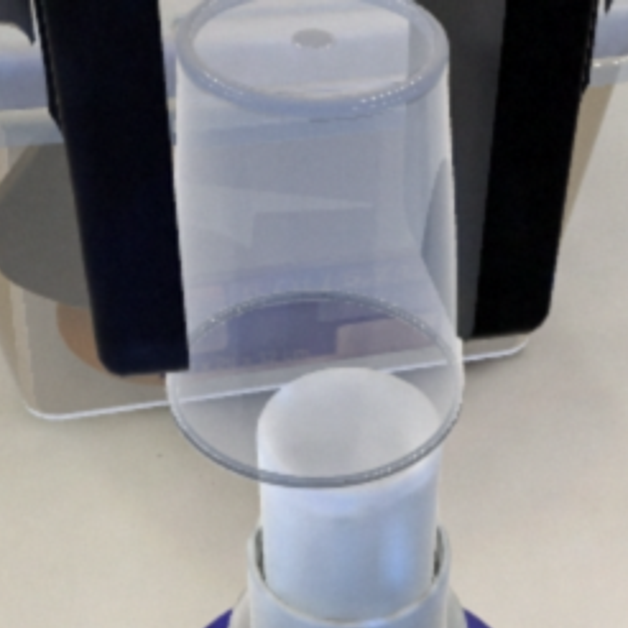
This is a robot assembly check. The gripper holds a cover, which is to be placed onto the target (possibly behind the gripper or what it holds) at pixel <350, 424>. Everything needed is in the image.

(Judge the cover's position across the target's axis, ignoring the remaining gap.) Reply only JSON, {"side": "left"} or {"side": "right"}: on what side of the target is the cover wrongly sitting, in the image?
{"side": "left"}
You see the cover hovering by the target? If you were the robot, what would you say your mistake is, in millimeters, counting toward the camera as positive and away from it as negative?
+3.2 mm
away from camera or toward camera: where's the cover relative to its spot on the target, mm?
toward camera, 3.2 mm
